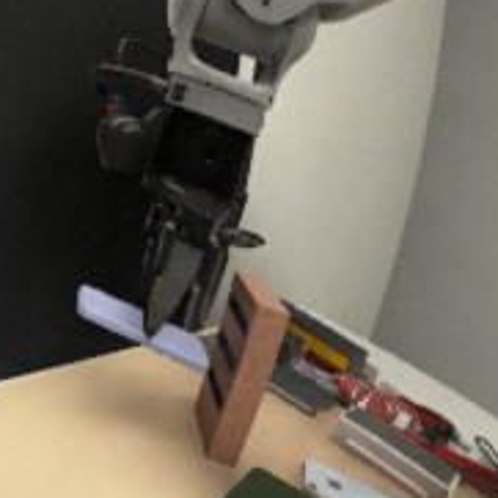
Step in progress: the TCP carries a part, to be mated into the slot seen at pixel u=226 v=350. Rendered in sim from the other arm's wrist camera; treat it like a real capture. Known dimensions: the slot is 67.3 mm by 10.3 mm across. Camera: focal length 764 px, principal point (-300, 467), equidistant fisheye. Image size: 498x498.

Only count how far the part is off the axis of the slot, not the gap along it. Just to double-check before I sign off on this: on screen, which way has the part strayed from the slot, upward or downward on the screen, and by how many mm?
Downward, 10 mm

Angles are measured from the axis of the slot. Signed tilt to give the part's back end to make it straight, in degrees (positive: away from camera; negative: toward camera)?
+3°

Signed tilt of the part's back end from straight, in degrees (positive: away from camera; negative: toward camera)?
-3°

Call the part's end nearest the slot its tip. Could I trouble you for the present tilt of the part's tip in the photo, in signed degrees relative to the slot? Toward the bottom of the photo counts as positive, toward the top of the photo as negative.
+9°
